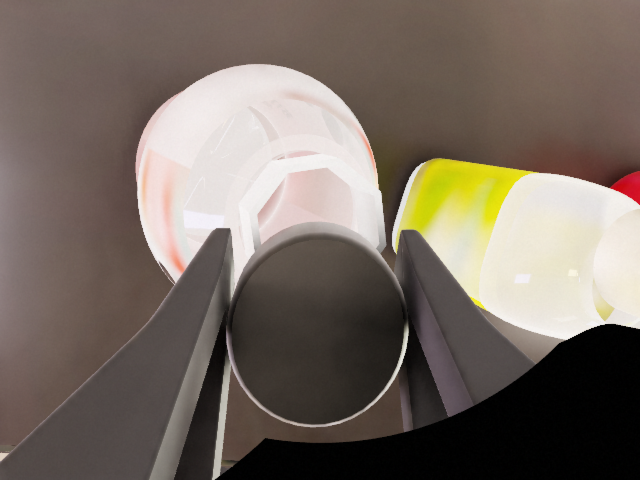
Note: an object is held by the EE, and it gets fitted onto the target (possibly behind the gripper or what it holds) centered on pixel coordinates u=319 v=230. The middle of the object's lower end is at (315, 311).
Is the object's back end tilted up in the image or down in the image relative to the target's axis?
Up
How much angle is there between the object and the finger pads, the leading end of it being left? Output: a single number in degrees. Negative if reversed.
0
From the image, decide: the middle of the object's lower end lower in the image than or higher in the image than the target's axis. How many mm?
Lower, 14.1 mm
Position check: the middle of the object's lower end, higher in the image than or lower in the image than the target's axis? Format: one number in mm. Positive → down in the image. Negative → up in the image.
14.1
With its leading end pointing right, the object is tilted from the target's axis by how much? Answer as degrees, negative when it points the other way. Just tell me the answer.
13
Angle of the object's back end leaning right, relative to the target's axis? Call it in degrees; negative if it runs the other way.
-13
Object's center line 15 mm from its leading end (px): (318, 333)
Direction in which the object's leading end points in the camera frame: [-0.04, -0.13, 0.99]
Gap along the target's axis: 5.1 mm
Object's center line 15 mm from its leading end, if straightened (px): (338, 336)
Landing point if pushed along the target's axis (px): (308, 303)
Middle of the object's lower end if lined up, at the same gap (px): (326, 234)
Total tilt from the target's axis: 13 degrees
